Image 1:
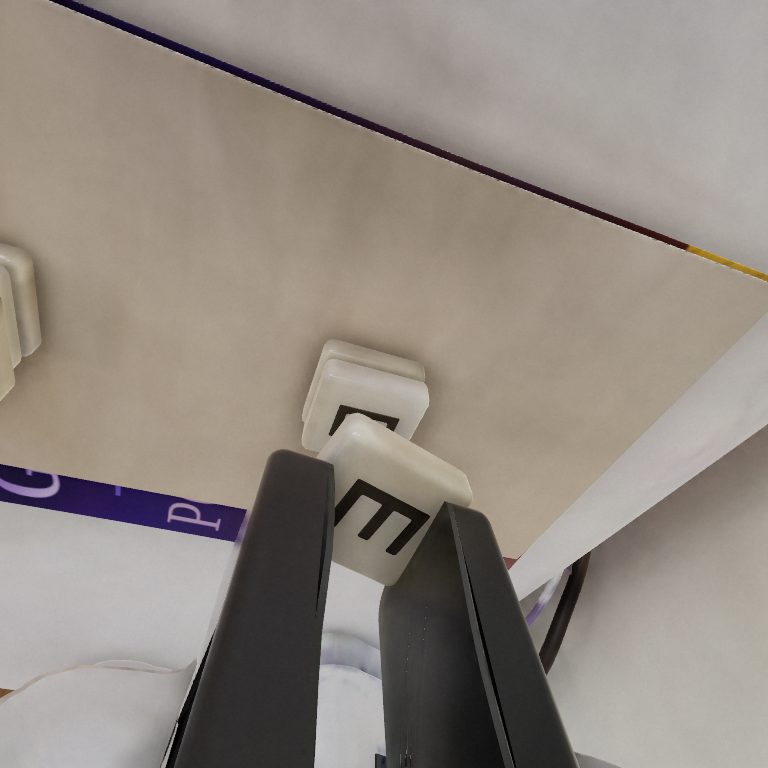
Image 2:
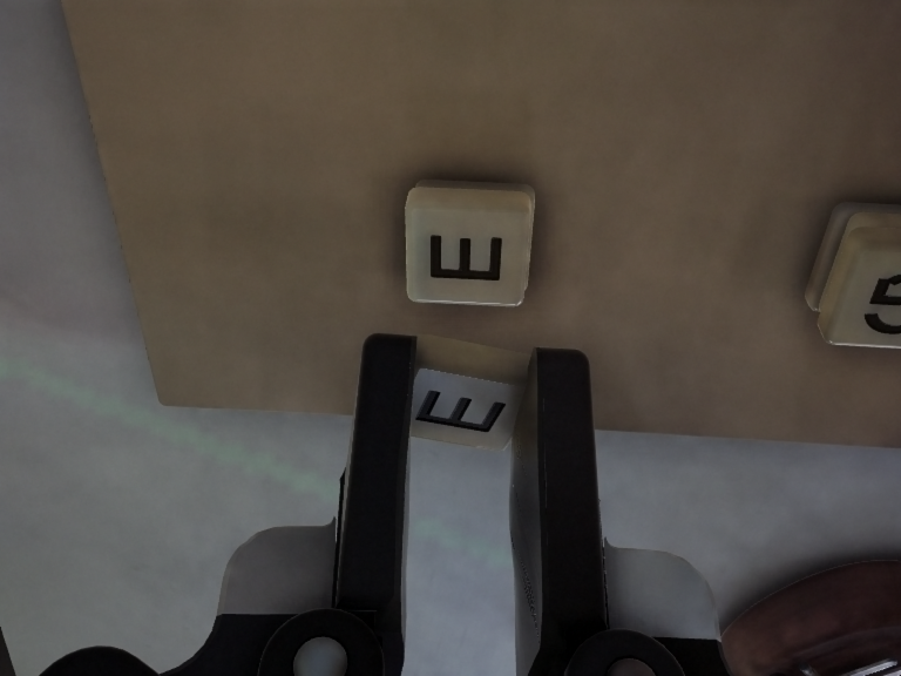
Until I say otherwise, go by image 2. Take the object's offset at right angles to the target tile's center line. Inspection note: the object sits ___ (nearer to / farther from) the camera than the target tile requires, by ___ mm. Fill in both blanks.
Farther from, 8 mm
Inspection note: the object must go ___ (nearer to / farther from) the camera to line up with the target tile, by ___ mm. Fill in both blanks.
Nearer to, 8 mm
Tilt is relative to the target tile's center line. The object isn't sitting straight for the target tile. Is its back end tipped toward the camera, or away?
Away
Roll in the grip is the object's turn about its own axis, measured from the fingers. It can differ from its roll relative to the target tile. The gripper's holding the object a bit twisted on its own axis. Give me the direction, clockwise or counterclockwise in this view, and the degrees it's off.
Clockwise, 12°
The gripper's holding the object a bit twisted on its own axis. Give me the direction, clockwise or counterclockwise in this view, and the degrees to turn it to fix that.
Counterclockwise, 12°
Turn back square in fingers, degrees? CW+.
-12°
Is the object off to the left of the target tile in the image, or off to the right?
It's off to the right.
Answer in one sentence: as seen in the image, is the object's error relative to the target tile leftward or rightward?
Its error is rightward.
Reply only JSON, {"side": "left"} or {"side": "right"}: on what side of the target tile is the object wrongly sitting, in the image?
{"side": "right"}
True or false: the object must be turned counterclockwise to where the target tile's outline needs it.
True
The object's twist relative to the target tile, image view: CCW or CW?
CW
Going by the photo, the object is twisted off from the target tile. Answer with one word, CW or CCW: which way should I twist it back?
CCW
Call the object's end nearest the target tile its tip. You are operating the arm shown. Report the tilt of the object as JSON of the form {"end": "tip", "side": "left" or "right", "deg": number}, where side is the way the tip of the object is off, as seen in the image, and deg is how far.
{"end": "tip", "side": "left", "deg": 3}
